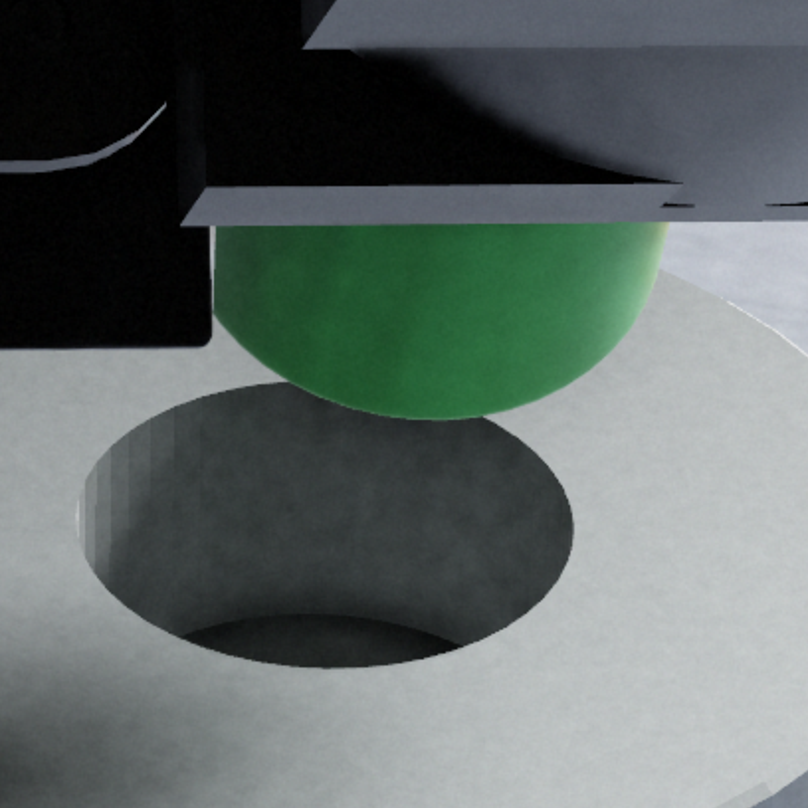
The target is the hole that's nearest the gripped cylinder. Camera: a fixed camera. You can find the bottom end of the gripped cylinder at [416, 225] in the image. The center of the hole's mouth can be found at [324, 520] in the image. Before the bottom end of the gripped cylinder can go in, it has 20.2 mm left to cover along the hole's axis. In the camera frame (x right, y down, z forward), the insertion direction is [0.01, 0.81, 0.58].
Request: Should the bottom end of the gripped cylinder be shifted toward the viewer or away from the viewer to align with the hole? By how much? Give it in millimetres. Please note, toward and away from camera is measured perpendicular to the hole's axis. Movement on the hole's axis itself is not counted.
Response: 1.4 mm toward

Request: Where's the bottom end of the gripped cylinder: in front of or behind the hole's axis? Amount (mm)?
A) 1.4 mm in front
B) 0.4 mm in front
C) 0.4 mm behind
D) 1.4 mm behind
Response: D

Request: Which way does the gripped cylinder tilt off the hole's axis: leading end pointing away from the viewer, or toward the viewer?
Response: away

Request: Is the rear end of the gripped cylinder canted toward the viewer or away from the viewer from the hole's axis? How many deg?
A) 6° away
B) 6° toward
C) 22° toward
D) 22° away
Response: C

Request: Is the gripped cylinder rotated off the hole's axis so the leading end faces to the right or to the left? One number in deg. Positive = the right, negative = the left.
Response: -5

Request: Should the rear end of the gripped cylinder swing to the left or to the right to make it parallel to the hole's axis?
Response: left
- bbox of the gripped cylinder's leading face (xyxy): [171, 28, 660, 430]
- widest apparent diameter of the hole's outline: 498 px
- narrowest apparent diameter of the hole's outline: 287 px
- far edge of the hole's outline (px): [330, 380]
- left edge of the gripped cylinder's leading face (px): [172, 206]
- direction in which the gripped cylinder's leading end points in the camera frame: [-0.04, 0.54, 0.84]
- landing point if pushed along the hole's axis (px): [404, 509]
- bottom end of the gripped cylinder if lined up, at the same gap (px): [333, 236]
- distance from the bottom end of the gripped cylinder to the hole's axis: 4.9 mm
